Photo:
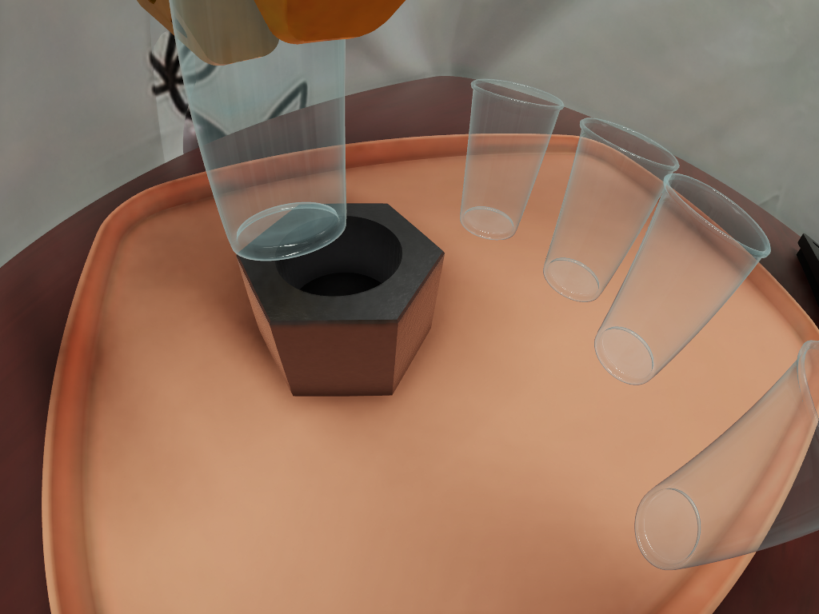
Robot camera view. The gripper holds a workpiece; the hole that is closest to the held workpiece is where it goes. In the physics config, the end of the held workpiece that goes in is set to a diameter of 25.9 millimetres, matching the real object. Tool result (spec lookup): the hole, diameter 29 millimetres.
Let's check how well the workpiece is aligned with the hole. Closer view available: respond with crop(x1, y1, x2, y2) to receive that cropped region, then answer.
crop(70, 0, 580, 510)
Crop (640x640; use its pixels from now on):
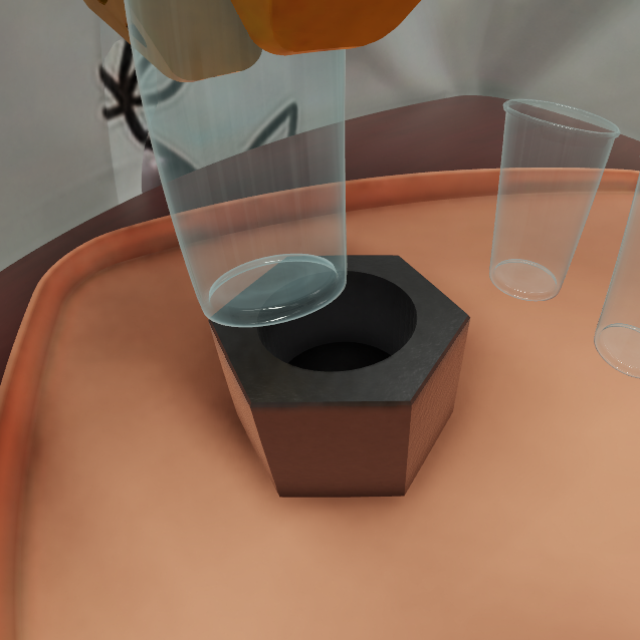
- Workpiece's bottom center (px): (273, 288)
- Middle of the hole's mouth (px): (336, 314)
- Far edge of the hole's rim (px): (328, 271)
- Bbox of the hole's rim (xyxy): [257, 270, 416, 371]
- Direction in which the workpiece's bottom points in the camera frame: [0.01, 0.78, 0.62]
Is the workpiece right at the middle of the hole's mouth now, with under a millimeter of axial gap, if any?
No
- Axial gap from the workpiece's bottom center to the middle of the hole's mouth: 0.010 m
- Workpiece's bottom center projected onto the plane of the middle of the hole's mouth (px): (281, 338)
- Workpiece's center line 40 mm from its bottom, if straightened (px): (248, 21)
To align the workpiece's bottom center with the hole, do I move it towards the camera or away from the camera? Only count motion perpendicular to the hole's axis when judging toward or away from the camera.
Away
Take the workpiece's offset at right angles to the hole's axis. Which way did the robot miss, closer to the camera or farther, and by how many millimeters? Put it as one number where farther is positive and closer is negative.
-5 mm
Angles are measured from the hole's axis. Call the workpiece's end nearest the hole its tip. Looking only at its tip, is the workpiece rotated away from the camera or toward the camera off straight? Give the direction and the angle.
Toward the camera, 9°
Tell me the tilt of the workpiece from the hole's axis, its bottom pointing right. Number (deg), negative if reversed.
3
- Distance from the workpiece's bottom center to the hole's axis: 0.011 m
